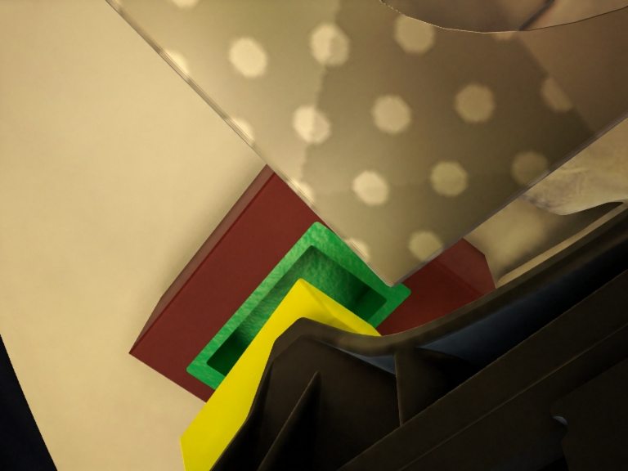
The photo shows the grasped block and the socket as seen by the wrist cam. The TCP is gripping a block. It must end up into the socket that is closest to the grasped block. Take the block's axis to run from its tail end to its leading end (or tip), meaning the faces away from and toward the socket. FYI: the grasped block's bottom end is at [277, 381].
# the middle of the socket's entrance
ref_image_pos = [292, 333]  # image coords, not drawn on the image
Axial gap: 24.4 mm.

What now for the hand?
Swing the block's tail end 19 deg left and 15 deg farther from the camera, pivoting on its leading end. Move the block 2 mm right and 1 mm closer to the camera. Then guide it straight in.
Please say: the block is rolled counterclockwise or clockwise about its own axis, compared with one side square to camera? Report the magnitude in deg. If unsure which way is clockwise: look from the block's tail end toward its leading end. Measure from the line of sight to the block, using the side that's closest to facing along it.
Counterclockwise, 29 deg
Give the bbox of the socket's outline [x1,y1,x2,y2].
[205, 243, 388, 410]
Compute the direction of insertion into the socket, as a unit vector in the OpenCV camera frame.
[0.09, -0.44, 0.89]
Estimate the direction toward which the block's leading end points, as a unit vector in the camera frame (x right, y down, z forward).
[-0.29, -0.26, 0.92]
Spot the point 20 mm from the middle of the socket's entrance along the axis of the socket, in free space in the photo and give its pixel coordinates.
[285, 371]
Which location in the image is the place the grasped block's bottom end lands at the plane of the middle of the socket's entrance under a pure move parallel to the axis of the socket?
[288, 333]
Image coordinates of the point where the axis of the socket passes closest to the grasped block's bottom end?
[283, 380]
